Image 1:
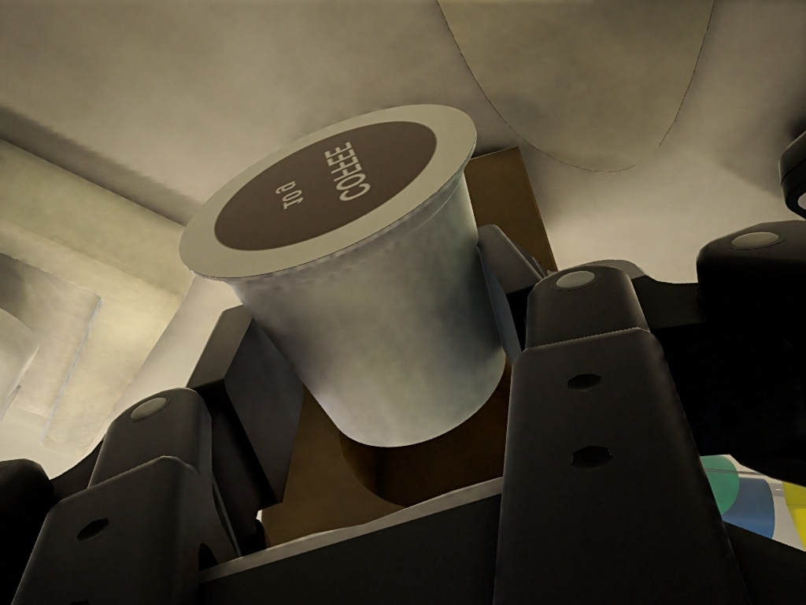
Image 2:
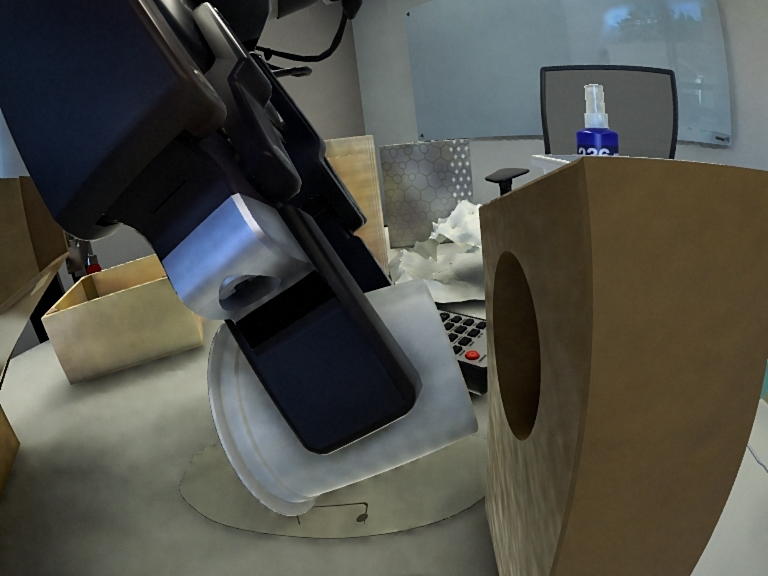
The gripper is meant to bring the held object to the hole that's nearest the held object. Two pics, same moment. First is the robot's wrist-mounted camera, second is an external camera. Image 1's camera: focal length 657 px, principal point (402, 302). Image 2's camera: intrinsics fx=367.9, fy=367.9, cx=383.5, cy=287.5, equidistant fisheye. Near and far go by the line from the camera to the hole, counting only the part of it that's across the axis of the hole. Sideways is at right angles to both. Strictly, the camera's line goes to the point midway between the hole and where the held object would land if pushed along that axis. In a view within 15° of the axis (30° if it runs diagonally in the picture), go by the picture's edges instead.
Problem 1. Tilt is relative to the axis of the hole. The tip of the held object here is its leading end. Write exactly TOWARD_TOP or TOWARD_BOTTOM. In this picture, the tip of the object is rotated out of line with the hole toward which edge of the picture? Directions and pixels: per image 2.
TOWARD_TOP
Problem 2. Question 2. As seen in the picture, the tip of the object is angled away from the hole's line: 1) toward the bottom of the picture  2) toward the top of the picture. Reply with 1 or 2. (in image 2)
2
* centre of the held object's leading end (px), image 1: (416, 375)
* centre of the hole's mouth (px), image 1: (433, 410)
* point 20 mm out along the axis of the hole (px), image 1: (408, 360)
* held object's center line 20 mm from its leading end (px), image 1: (379, 297)
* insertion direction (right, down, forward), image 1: [0.27, 0.60, 0.76]
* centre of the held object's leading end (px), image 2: (451, 353)
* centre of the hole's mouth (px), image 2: (511, 346)
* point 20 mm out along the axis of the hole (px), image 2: (423, 354)
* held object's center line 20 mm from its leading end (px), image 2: (367, 383)
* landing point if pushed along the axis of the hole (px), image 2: (511, 347)
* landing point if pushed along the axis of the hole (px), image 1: (432, 408)
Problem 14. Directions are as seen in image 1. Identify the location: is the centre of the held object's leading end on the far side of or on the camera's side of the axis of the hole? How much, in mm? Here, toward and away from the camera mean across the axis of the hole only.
0.4 mm to the far side
